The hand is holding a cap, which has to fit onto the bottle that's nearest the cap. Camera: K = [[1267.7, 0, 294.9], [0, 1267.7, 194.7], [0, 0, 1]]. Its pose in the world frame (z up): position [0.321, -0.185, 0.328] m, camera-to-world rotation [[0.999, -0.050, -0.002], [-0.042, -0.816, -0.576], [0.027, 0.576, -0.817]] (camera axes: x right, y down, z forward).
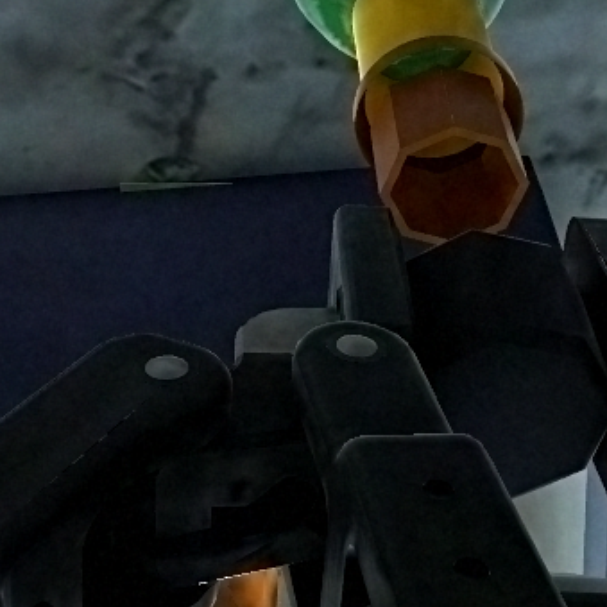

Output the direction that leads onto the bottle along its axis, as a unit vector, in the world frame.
[0.00, 0.00, -1.00]
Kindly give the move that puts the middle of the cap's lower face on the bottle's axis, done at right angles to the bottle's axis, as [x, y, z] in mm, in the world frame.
[0.8, -0.9, 0.0]
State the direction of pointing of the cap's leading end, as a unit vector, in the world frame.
[0.00, -0.07, -1.00]
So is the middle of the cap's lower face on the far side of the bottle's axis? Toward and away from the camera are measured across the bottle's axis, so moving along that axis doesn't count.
No
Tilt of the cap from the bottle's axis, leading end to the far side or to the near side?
Far side
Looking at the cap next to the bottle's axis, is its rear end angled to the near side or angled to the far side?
Near side
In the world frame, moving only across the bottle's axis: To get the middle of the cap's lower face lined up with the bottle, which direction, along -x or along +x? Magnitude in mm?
+x, 0.8 mm
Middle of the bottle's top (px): (454, 189)
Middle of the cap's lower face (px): (477, 310)
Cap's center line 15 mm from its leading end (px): (495, 386)
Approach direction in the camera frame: [-0.03, -0.58, 0.82]
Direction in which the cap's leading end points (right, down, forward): [-0.02, -0.52, 0.85]
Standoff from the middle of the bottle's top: 28.3 mm
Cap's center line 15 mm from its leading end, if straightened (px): (495, 392)
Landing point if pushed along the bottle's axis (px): (449, 185)
